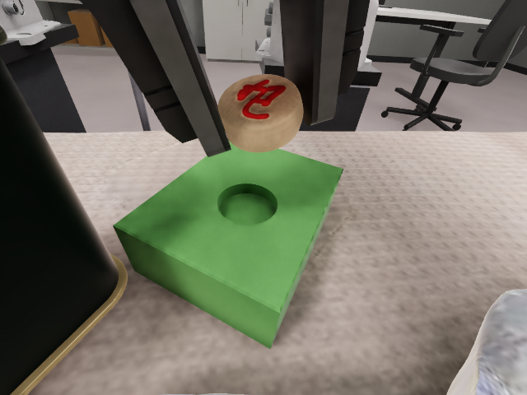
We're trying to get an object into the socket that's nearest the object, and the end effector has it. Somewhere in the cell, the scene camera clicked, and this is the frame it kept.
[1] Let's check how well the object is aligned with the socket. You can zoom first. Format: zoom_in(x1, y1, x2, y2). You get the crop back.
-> zoom_in(130, 70, 350, 290)
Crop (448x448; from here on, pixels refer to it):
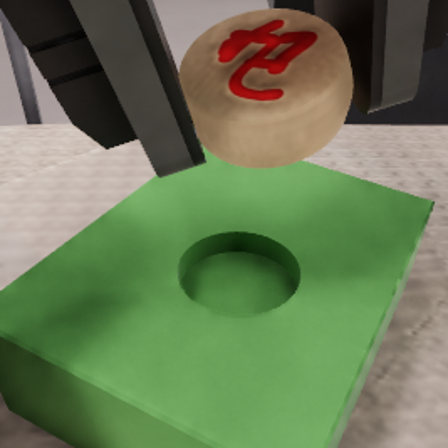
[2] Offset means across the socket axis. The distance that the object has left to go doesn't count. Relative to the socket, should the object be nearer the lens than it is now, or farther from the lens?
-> Farther
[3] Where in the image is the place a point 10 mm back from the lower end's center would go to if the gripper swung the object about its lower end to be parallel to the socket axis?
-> (275, 45)
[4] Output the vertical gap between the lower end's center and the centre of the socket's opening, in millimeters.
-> 37.3 mm
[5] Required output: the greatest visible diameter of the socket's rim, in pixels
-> 123 px
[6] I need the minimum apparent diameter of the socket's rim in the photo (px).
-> 83 px
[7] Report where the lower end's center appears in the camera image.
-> (270, 113)
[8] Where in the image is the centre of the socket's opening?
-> (239, 269)
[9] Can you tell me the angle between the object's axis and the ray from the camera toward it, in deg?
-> 48°
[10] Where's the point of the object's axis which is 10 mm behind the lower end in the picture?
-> (260, 57)
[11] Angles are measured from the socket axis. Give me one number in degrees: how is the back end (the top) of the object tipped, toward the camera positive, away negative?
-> +18°
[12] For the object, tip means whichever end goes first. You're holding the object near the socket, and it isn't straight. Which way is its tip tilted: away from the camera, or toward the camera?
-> away
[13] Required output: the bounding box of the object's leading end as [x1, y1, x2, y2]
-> [194, 62, 348, 173]
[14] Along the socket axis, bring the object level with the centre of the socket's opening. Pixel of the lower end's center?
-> (256, 288)
